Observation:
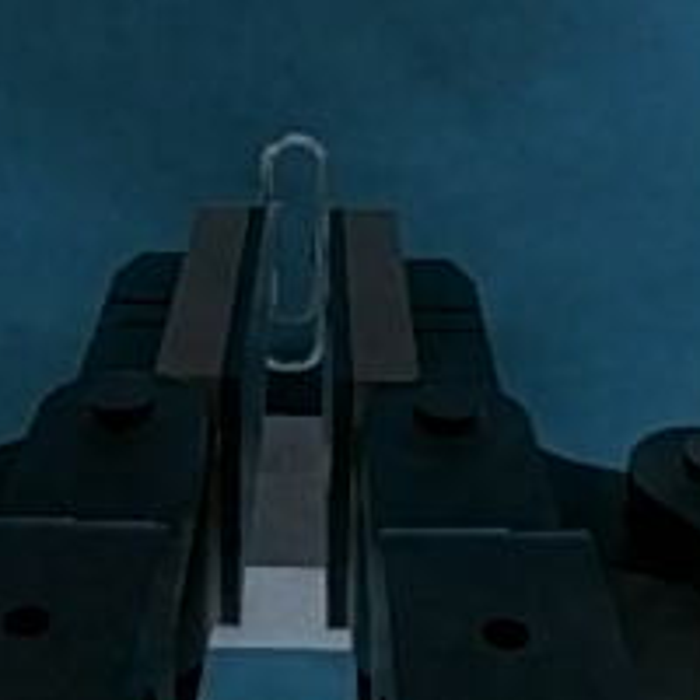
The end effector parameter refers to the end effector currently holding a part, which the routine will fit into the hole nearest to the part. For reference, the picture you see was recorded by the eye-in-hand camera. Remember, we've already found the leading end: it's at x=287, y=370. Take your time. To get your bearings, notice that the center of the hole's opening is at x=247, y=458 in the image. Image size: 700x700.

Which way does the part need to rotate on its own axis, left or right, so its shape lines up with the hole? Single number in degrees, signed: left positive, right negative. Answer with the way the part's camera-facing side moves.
-5
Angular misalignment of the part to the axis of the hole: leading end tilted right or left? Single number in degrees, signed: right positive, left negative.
8
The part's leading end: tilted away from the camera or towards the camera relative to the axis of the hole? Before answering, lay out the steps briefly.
Leading end at x=287, y=370
20 mm back along its center line: x=297, y=205
If it were straight, that would be at x=310, y=278
The difference has a component of 78.6 px away from the camera
At about 9.13 px/mm, that's 78.6 / 9.13 = 8.6 mm
Its tail end leans asin(8.6 / 20) = 25° that way, so its leading end points towards the camera
So: Towards
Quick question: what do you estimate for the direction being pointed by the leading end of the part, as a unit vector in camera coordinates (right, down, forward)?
[-0.05, 0.90, 0.44]
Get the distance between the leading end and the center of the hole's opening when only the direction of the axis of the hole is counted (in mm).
24.6 mm
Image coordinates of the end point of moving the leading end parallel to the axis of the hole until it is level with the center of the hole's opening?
x=264, y=461
